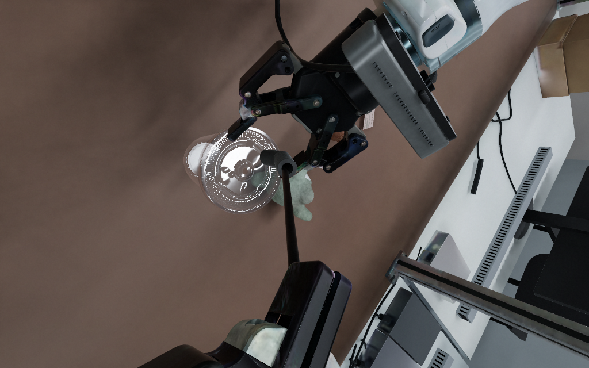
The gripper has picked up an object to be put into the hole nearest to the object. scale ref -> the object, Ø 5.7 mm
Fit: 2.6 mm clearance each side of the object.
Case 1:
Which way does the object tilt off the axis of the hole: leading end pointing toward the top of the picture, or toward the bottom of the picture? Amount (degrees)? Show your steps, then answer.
Leading end at (285, 171)
50 mm back along its center line: (287, 193)
If it were straight, that would be at (293, 187)
The difference has a component of 5.7 px toward the bottom of the picture
At about 1.27 px/mm, that's 5.7 / 1.27 = 4.5 mm
Its tail end leans asin(4.5 / 50) = 5° that way, so its leading end points toward the top of the picture
Answer: up, 5°

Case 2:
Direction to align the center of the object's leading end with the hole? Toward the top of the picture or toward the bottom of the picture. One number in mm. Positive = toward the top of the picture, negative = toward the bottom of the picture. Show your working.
Leading end at (285, 171), hole at (287, 168)
Gap along the axis ≈ 9.3 mm
Pushed straight in, it lands at (283, 169)
Its miss has a component of 0.8 px toward the bottom of the picture
Scale that way ≈ 1.04 px/mm
Offset = 0.8 / 1.04 = 0.8 mm
Answer: 0.8

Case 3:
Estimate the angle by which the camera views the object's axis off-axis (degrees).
19°

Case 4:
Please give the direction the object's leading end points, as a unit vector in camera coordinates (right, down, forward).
[-0.06, -0.36, 0.93]
